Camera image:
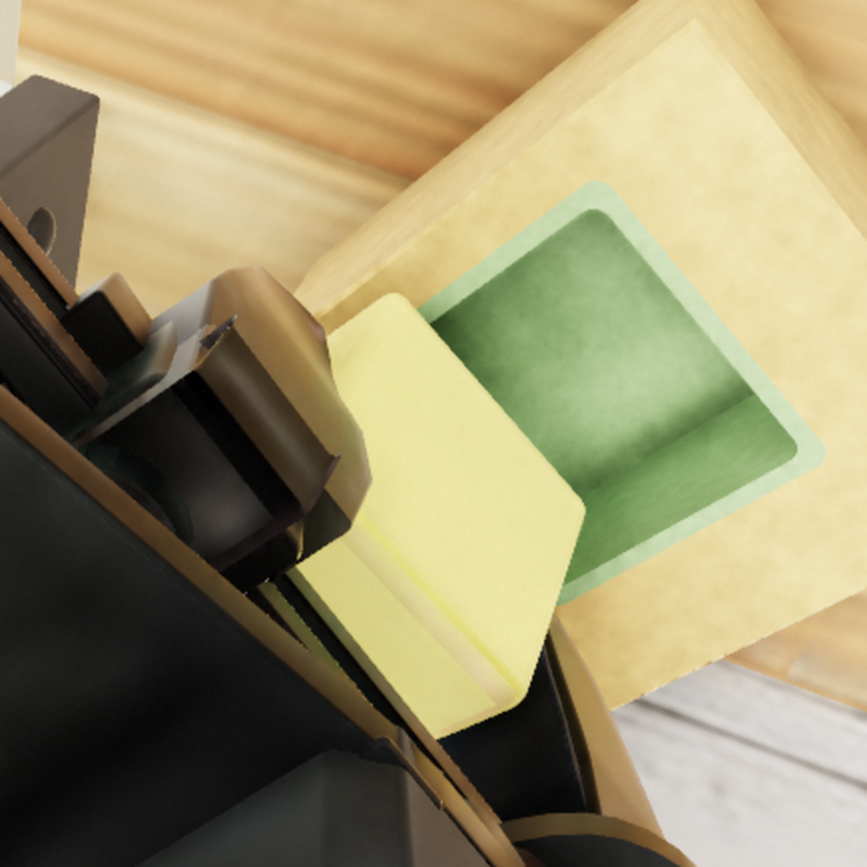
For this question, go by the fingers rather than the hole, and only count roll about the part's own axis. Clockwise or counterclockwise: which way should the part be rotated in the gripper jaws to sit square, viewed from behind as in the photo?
Clockwise
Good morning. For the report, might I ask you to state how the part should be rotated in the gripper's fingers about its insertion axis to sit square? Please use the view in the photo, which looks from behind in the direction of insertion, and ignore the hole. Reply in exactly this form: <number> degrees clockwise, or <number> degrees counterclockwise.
6.3 degrees clockwise
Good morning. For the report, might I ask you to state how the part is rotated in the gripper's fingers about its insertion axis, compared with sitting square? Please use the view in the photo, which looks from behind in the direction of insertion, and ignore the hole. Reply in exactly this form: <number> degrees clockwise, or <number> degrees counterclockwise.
6.3 degrees counterclockwise
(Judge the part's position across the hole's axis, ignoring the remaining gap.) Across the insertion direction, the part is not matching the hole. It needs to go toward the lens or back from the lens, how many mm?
Toward the lens, 11 mm.
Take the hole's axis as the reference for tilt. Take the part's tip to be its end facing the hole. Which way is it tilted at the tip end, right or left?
right
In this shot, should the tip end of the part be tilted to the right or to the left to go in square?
It should be tilted to the left.
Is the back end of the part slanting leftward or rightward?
It slants leftward.
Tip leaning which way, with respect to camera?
Toward the camera.
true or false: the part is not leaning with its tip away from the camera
true
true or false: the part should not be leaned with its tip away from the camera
false
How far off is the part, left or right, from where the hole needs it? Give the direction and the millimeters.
15 mm left
